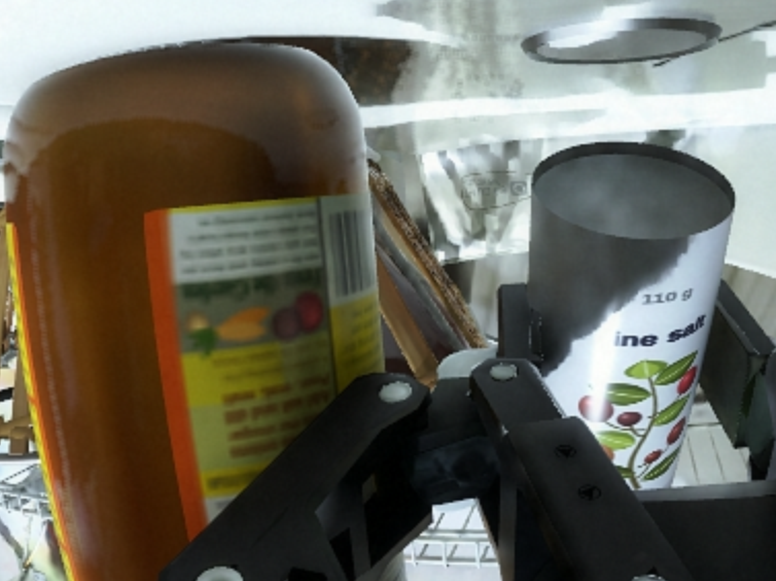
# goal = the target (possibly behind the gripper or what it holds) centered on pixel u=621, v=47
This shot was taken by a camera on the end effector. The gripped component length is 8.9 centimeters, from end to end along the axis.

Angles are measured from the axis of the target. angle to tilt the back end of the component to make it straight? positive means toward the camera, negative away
+27°
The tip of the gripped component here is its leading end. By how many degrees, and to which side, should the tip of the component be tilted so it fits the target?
8° to the left
